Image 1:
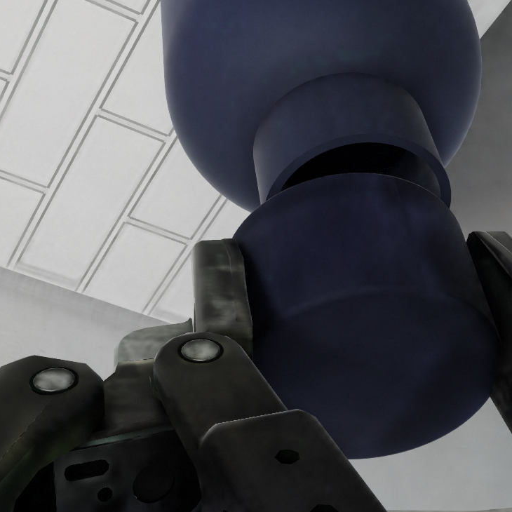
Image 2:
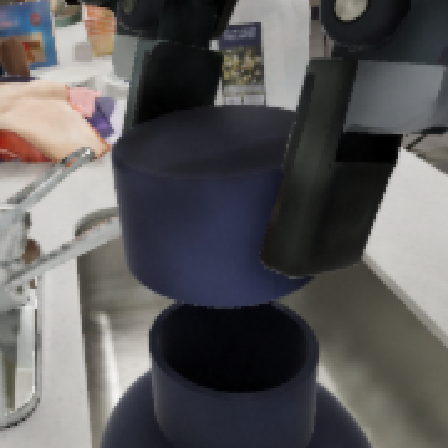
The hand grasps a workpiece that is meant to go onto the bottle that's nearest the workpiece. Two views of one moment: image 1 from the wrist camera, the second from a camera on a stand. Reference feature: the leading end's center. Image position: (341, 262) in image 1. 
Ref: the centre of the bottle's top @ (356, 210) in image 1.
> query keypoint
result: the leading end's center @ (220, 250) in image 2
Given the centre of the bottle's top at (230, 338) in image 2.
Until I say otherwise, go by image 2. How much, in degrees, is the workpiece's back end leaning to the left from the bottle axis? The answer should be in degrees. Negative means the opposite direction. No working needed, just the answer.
1
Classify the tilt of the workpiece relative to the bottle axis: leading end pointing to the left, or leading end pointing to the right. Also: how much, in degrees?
Right, 1 degree
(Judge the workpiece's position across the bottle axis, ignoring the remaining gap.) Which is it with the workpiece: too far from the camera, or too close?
Too far from the camera, 7.3 mm.
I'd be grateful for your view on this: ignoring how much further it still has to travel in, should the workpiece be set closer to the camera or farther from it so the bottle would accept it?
closer
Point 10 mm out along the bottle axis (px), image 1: (366, 244)
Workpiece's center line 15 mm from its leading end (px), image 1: (355, 325)
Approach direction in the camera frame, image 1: [-0.04, -0.65, 0.76]
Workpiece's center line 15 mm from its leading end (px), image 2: (216, 190)
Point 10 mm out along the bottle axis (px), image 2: (229, 302)
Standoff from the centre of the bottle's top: 18.9 mm
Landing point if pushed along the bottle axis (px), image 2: (221, 317)
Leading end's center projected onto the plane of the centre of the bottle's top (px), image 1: (325, 196)
